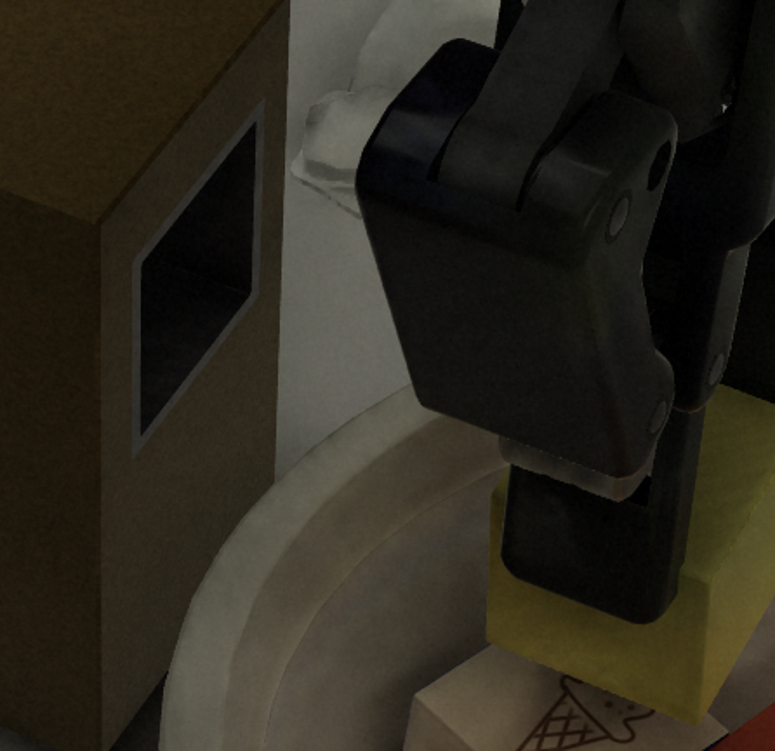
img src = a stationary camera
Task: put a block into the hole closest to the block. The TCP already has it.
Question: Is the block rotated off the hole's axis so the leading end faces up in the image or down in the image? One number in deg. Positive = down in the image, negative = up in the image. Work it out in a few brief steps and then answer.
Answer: Leading end at (537, 487)
20 mm back along its center line: (681, 544)
If it were straight, that would be at (681, 543)
The difference has a component of 0.7 px down in the image
At about 7.94 px/mm, that's 0.7 / 7.94 = 0.1 mm
Its tail end leans asin(0.1 / 20) = 0° that way
Answer: 0
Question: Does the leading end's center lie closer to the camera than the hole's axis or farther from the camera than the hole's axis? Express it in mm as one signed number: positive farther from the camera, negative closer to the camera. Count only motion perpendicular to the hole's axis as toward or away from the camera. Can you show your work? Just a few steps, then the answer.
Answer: Leading end at (537, 487), hole at (198, 278)
Gap along the axis ≈ 56.6 mm
Pushed straight in, it lands at (148, 337)
Its miss has a component of 25.7 px closer to the camera
Scale that way ≈ 2.56 px/mm
Offset = 25.7 / 2.56 = 10.0 mm
Answer: -10.0
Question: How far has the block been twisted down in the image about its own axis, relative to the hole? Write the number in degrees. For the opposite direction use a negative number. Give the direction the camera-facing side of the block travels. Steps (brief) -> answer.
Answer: Across its leading end, its midline runs from (486, 570) to (588, 407)
Matched to the hole, that would run from (486, 563) to (587, 414)
So it's rolled about 5° down in the image
Answer: 5
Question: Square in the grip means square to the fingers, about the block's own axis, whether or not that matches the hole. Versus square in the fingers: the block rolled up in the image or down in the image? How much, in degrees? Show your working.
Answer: Across its leading end, its midline runs from (486, 570) to (588, 407)
Square in the fingers, that would run from (487, 556) to (586, 421)
So it's rolled about 10° down in the image
Answer: 10° down
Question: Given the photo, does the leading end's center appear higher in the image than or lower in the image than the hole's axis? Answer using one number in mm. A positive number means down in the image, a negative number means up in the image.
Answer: 9.6
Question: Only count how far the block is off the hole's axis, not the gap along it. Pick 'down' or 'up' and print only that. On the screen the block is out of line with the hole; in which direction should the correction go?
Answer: up
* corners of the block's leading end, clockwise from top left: (592, 331), (584, 480), (483, 642), (488, 495)
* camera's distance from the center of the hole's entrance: 65.9 cm
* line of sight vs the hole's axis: 70°
